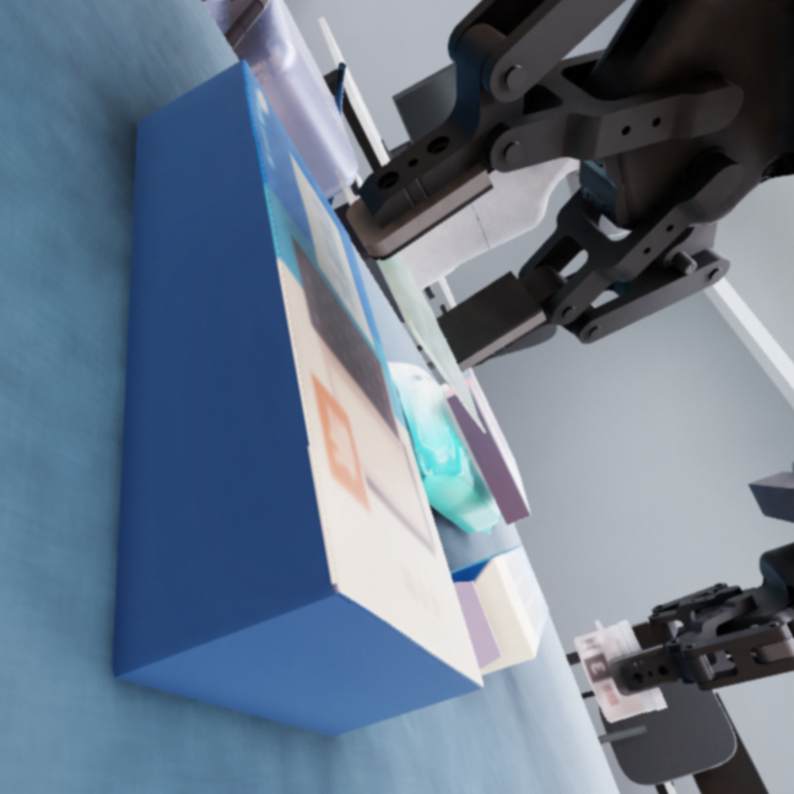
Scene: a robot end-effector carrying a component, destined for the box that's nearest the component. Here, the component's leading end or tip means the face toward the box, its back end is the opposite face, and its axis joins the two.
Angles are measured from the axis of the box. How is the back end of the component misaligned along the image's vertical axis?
Tilted up
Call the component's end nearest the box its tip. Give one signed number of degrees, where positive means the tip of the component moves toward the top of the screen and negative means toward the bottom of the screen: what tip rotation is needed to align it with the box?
6
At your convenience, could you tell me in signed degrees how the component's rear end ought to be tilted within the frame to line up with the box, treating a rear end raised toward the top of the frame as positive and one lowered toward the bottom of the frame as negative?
-6°
